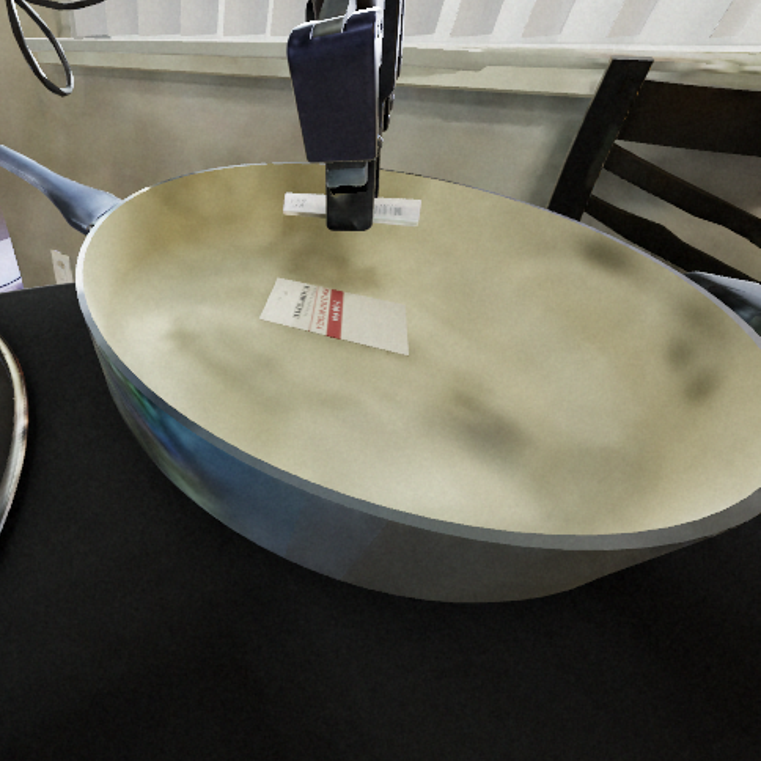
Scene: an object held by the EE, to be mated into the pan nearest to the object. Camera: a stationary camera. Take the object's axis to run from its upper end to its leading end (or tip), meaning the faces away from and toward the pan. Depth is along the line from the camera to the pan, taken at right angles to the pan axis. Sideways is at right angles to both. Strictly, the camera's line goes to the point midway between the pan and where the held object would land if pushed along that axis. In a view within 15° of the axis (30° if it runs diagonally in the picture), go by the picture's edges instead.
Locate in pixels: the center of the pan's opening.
[346, 245]
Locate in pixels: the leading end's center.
[344, 210]
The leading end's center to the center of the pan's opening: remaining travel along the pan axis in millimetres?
7.3 mm
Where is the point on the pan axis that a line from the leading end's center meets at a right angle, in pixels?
[349, 233]
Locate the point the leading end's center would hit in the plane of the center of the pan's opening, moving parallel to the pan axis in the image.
[342, 221]
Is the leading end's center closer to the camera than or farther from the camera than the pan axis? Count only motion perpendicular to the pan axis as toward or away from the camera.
farther
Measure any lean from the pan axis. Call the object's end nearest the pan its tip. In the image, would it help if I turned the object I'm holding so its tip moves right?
No
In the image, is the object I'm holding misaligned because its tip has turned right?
Yes
